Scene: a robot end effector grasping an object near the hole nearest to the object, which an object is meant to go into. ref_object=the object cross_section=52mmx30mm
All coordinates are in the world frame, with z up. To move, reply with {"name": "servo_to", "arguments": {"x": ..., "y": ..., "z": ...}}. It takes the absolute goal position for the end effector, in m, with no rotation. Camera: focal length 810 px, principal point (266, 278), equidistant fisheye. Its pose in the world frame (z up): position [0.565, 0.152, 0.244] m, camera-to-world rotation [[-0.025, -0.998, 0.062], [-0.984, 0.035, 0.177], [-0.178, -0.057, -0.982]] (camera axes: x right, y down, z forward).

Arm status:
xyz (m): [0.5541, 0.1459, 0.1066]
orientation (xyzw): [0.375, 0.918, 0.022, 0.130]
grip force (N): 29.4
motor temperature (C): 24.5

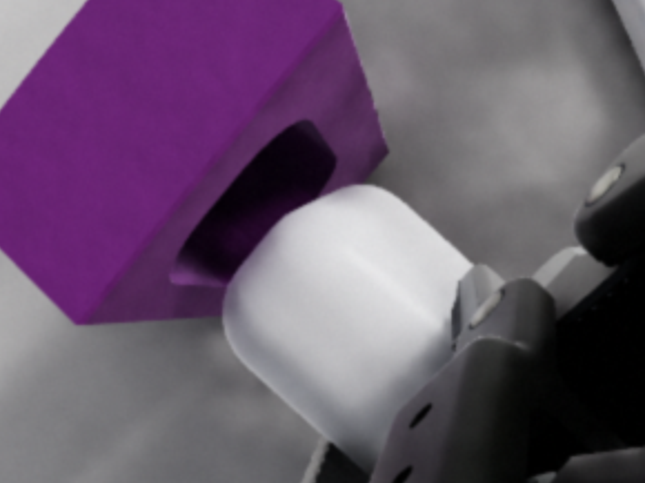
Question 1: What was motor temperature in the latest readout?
24.5 C
